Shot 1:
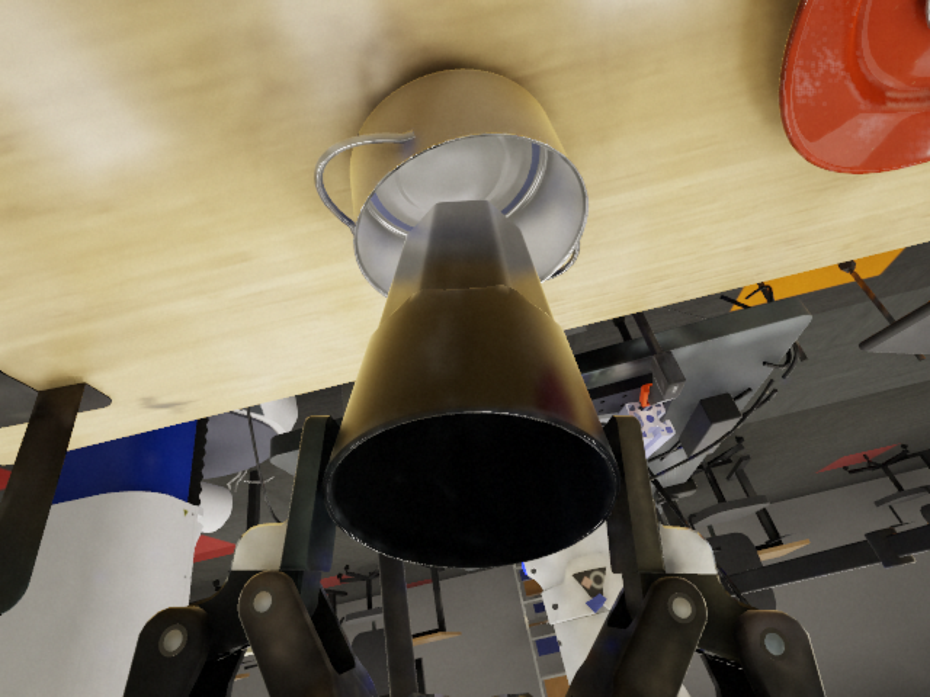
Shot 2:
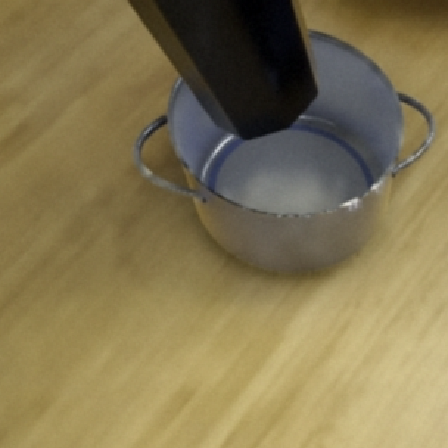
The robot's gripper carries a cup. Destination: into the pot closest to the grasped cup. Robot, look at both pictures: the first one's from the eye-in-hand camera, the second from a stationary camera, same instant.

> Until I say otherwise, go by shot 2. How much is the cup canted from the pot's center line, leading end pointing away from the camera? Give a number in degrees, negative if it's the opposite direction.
-5
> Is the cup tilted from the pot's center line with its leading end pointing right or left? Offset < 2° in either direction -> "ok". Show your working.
Leading end at (266, 95)
30 mm back along its center line: (236, 33)
If it were straight, that would be at (259, 34)
The difference has a component of 23.1 px left
At about 2.41 px/mm, that's 23.1 / 2.41 = 9.6 mm
Its tail end leans asin(9.6 / 30) = 19° that way, so its leading end points right
Answer: Right
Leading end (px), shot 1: (464, 252)
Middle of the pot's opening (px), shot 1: (473, 241)
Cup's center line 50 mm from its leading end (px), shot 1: (466, 318)
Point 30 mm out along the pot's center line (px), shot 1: (487, 288)
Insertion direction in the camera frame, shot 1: [-0.20, -0.83, 0.52]
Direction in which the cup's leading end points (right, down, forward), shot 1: [-0.02, -0.66, 0.75]
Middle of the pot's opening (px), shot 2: (288, 116)
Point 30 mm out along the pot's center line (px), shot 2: (285, 61)
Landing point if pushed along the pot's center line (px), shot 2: (268, 116)
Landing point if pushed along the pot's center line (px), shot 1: (459, 234)
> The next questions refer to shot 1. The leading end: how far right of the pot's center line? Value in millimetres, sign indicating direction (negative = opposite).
-5.6
